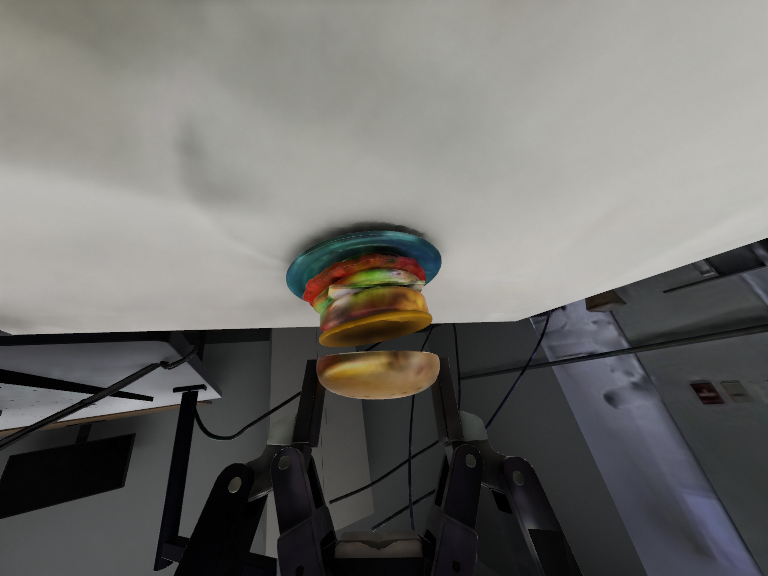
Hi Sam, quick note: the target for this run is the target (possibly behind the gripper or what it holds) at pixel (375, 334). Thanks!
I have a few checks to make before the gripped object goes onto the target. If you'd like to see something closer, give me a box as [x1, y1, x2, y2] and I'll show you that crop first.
[250, 190, 480, 420]
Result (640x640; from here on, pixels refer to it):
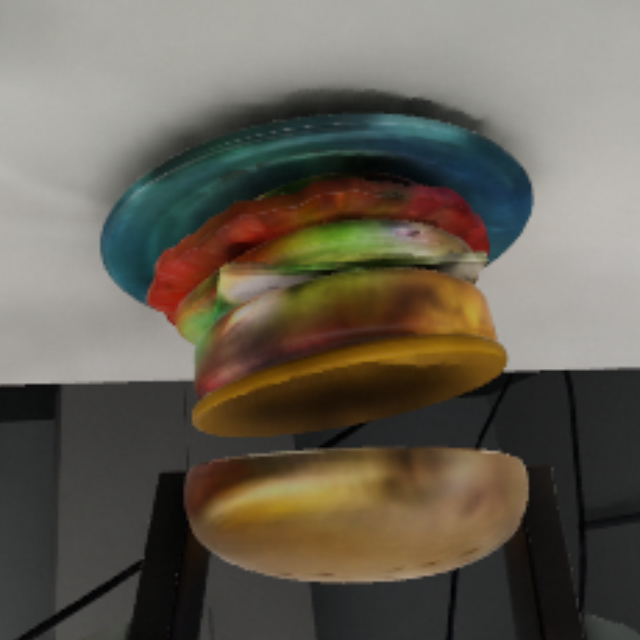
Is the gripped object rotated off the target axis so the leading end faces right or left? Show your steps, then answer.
Leading end at [358, 464]
20 mm back along its center line: [359, 571]
If it were straight, that would be at [373, 569]
The difference has a component of 14.0 px left
At about 5.15 px/mm, that's 14.0 / 5.15 = 2.7 mm
Its back end leans asin(2.7 / 20) = 8° that way, so its leading end points right
=> Right
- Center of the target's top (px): [349, 402]
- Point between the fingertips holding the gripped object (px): [356, 461]
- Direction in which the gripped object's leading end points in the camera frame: [-0.03, -0.93, 0.37]
